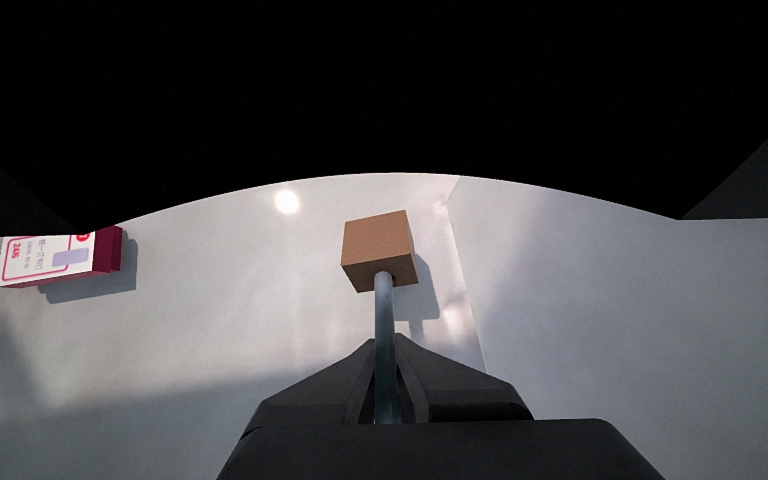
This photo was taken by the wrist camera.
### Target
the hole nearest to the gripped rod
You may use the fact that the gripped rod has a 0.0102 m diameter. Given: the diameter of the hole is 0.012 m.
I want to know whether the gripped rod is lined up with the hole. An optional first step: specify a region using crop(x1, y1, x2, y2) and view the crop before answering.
crop(330, 240, 440, 350)
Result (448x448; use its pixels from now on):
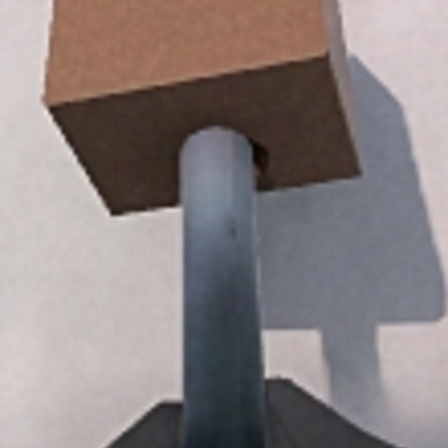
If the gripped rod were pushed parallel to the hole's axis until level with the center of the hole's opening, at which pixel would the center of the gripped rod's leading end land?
[216, 140]
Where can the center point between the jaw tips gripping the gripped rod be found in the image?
[225, 443]
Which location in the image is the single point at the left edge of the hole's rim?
[189, 161]
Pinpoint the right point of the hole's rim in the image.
[270, 159]
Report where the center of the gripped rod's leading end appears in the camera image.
[216, 146]
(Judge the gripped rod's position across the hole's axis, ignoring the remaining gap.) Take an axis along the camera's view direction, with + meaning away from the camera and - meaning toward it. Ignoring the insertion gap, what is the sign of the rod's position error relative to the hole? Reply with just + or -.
-
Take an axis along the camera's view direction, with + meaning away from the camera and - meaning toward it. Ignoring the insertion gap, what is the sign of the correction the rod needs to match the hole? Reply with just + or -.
+
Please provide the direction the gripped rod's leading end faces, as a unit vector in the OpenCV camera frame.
[-0.02, -0.71, 0.71]
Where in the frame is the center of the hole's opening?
[229, 160]
